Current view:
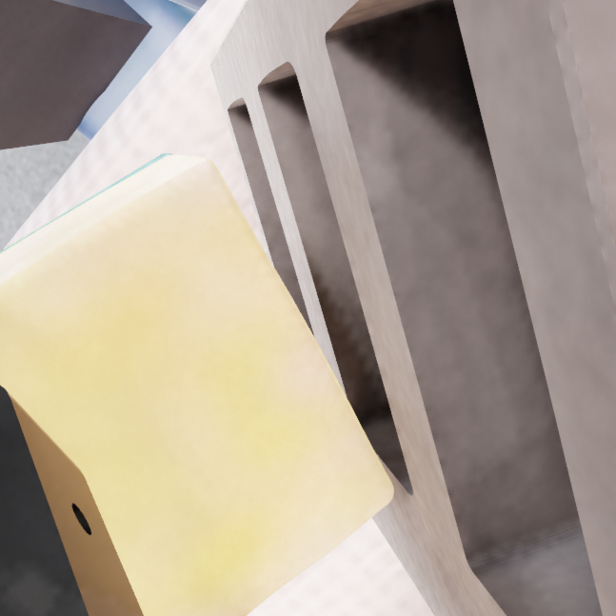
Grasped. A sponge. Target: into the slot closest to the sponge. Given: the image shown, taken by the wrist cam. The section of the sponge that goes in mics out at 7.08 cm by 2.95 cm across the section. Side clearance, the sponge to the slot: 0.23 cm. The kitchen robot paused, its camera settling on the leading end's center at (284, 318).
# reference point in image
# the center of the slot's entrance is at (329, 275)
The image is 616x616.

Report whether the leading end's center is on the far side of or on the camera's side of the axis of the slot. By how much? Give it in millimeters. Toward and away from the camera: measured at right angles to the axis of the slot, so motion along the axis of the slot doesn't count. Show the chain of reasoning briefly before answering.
Leading end at (284, 318), slot at (329, 275)
Gap along the axis ≈ 10.4 mm
Pushed straight in, it lands at (338, 300)
Its miss has a component of 0.3 px towards the camera
Scale that way ≈ 1.12 px/mm
Offset = 0.3 / 1.12 = 0.3 mm
Answer: camera's side, 0.3 mm
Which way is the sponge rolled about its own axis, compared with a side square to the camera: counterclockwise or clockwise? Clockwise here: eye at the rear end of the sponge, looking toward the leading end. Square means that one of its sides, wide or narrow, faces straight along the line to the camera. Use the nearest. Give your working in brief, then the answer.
Across its leading end, its midline runs from (189, 148) to (365, 463)
Square to the camera, that would run from (178, 163) to (398, 484)
So it's rolled about 24° clockwise
Answer: clockwise
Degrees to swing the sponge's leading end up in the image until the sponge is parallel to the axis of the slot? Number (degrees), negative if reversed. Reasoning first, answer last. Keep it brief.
Leading end at (284, 318)
30 mm back along its center line: (143, 414)
If it were straight, that would be at (124, 370)
The difference has a component of 46.4 px down in the image
At about 5.8 px/mm, that's 46.4 / 5.8 = 8.0 mm
Its rear end leans asin(8.0 / 30) = 15° that way, so its leading end points up in the image
Answer: -15
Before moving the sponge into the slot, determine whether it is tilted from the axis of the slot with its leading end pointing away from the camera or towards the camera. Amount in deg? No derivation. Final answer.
away, 6°
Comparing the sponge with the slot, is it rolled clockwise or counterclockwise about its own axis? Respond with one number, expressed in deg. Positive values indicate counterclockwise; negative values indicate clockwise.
-6
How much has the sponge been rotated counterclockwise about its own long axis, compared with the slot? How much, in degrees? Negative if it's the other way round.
-6
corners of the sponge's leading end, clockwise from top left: (169, 149), (215, 147), (407, 498), (331, 434)
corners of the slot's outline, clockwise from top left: (255, 84), (291, 55), (417, 504), (355, 427)
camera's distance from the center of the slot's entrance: 12.6 cm
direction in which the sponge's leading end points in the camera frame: [0.82, -0.53, 0.20]
